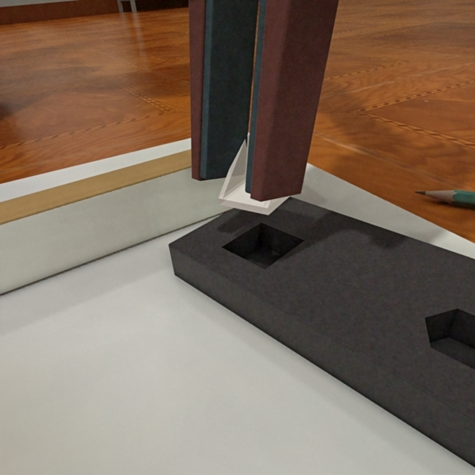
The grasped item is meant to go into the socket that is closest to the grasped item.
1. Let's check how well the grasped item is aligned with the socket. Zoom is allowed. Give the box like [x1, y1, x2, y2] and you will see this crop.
[180, 150, 320, 290]
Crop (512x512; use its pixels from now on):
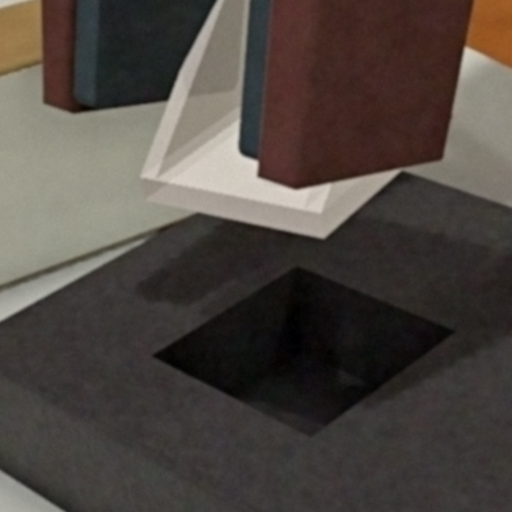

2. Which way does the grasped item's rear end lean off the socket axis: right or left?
left

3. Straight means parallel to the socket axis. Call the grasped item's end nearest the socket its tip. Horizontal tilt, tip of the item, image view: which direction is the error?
Right

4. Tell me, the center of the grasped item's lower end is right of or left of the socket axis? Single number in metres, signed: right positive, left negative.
-0.0003

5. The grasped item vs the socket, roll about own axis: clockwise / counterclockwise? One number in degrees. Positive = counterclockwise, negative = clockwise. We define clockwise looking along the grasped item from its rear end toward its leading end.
+9

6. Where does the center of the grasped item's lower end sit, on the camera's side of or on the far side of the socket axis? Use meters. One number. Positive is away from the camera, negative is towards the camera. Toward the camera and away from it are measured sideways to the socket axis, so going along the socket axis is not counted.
+0.0068

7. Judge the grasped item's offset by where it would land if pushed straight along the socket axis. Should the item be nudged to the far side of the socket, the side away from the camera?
No

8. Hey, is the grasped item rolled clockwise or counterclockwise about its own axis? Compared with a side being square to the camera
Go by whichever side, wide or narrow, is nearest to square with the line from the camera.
clockwise

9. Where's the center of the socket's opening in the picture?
(303, 343)

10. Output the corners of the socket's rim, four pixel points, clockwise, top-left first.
(150, 356), (297, 265), (456, 331), (310, 437)

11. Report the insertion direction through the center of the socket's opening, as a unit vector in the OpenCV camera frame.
[0.07, 0.84, 0.54]

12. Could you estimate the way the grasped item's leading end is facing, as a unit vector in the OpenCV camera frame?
[0.14, 0.84, 0.52]

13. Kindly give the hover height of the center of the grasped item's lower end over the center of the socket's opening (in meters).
0.0166 m

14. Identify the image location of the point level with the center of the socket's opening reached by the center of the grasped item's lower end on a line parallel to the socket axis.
(298, 308)
